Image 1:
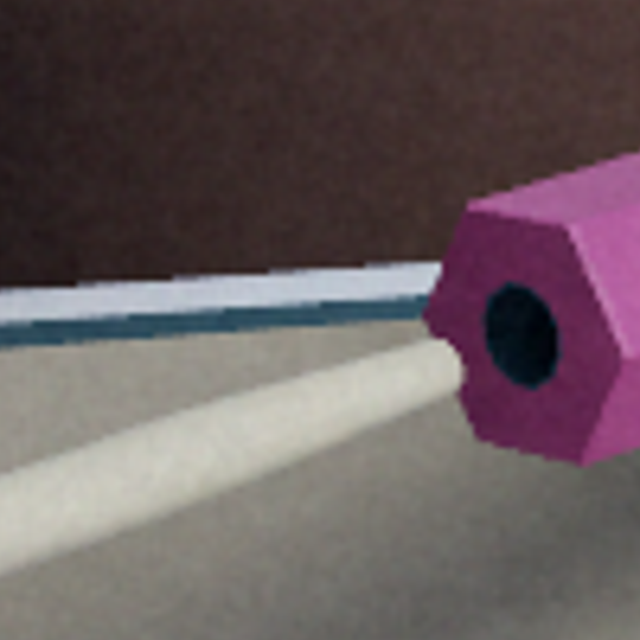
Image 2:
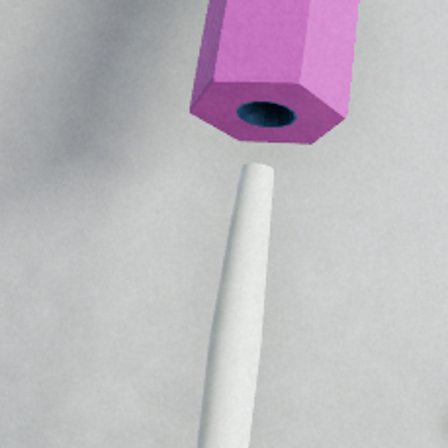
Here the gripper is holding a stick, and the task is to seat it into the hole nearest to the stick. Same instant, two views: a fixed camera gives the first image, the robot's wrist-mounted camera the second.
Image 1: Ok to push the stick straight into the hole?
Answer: Yes. It's lined up and straight, so slide it straight in.
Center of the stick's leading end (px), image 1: (446, 364)
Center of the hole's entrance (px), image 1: (521, 336)
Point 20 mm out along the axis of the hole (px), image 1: (256, 423)
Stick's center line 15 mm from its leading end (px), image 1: (243, 438)
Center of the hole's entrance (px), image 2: (266, 114)
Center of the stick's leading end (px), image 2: (258, 165)
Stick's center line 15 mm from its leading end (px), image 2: (238, 311)
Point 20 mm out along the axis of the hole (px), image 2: (242, 303)
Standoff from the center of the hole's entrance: 6 mm
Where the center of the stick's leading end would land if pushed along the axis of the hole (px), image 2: (264, 116)
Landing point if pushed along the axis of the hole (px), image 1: (519, 341)
